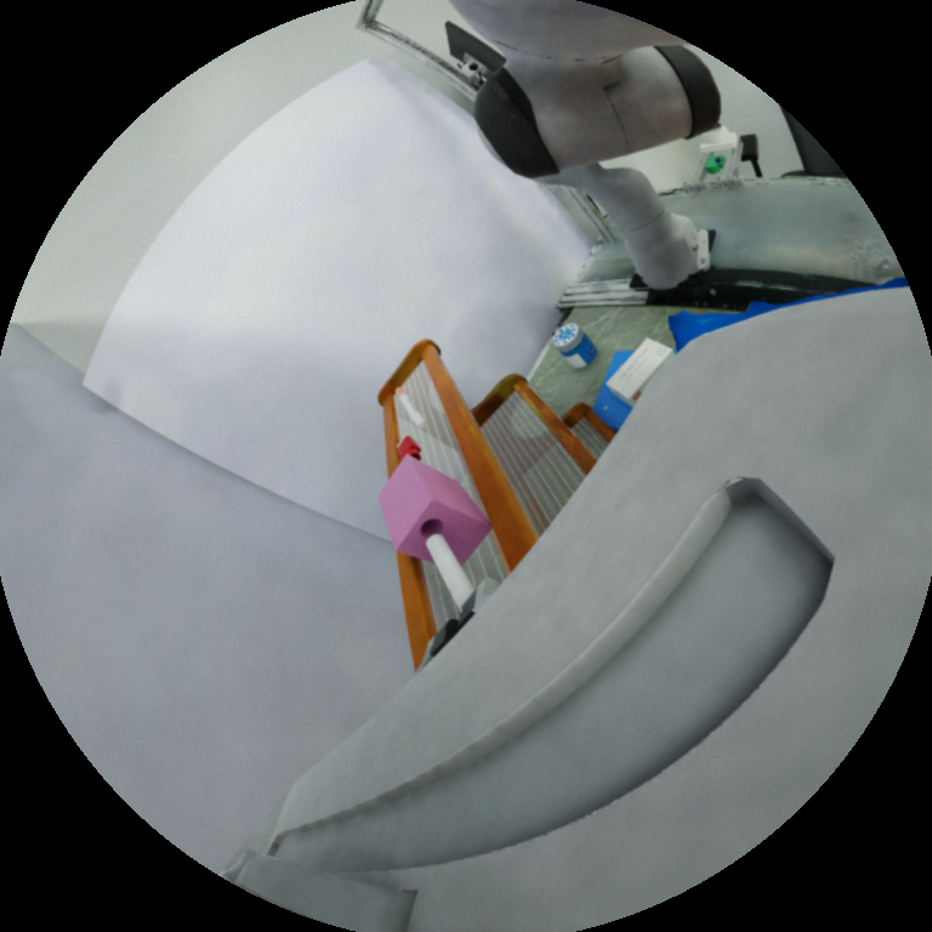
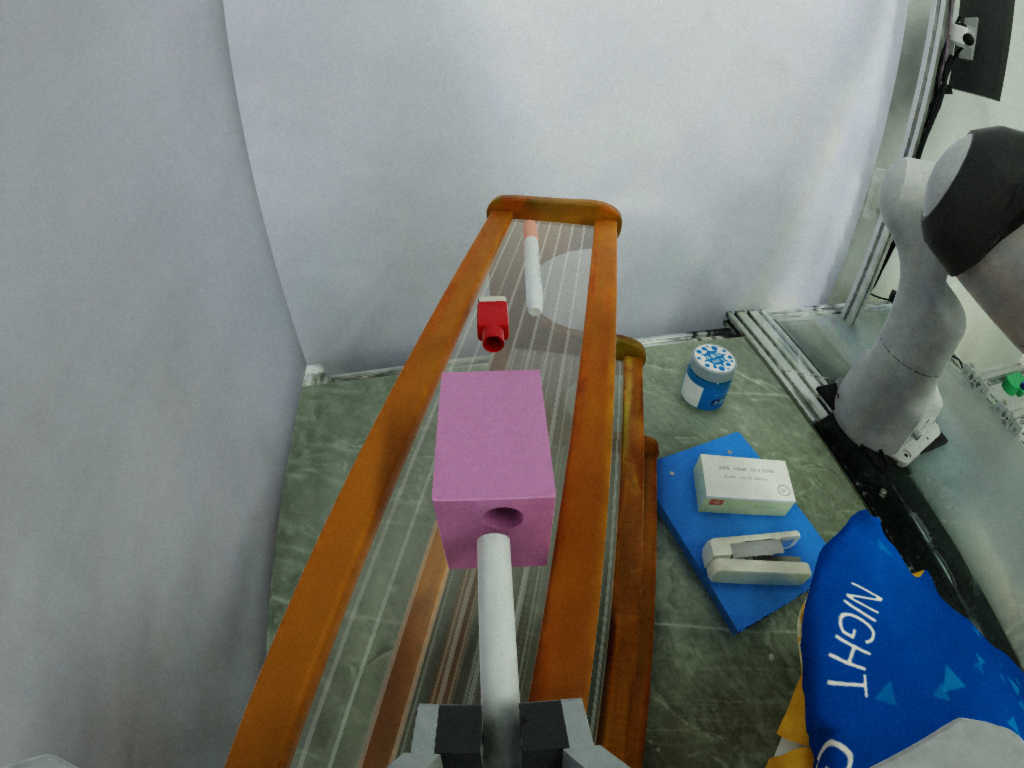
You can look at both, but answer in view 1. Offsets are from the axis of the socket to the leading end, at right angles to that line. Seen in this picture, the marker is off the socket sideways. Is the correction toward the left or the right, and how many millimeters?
Toward the right, 2 mm

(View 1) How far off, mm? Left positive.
2 mm

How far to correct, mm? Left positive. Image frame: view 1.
-2 mm

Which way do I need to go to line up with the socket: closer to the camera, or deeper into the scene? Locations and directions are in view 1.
Closer to the camera.
